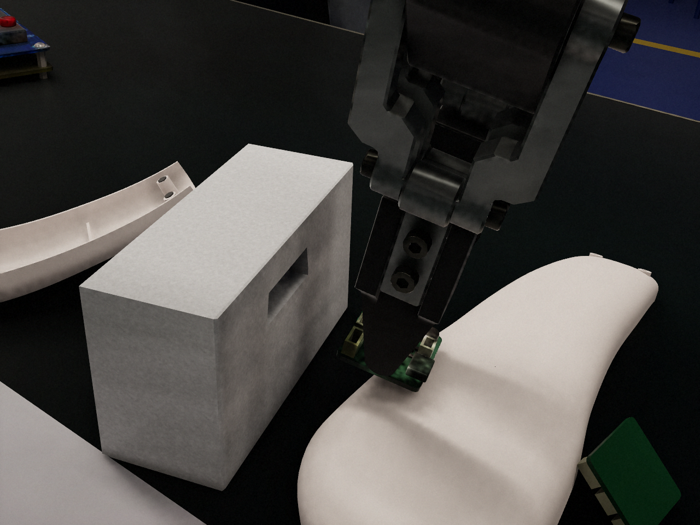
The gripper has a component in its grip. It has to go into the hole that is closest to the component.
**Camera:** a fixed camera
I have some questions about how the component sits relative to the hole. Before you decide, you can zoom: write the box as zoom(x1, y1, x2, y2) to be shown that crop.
zoom(180, 170, 500, 490)
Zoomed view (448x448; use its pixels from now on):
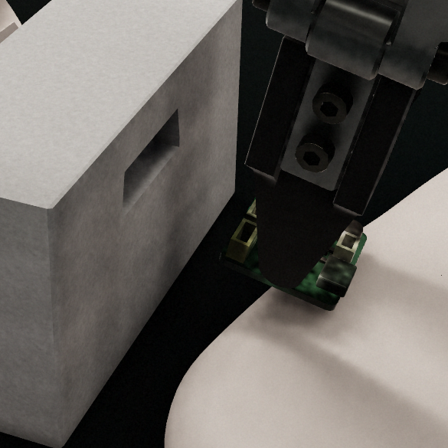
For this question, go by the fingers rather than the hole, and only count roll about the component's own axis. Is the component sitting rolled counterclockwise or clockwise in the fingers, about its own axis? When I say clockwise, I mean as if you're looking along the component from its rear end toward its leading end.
clockwise
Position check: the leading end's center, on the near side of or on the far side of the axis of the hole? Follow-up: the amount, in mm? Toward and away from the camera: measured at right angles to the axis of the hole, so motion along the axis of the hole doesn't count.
3.8 mm to the near side
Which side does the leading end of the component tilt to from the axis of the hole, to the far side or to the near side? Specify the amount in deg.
8 degrees to the near side
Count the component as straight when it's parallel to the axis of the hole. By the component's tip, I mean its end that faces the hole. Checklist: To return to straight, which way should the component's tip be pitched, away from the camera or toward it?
The tip should be pitched 8° away from the camera.
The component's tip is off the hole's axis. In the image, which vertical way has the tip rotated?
Up
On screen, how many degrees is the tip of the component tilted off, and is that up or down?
10°, up
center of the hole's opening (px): (152, 160)
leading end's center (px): (242, 215)
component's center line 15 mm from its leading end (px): (315, 247)
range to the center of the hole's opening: 25.0 cm
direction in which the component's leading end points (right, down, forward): [-0.91, -0.38, 0.15]
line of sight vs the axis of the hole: 70 degrees
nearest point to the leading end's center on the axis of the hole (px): (254, 183)
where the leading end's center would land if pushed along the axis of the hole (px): (138, 191)
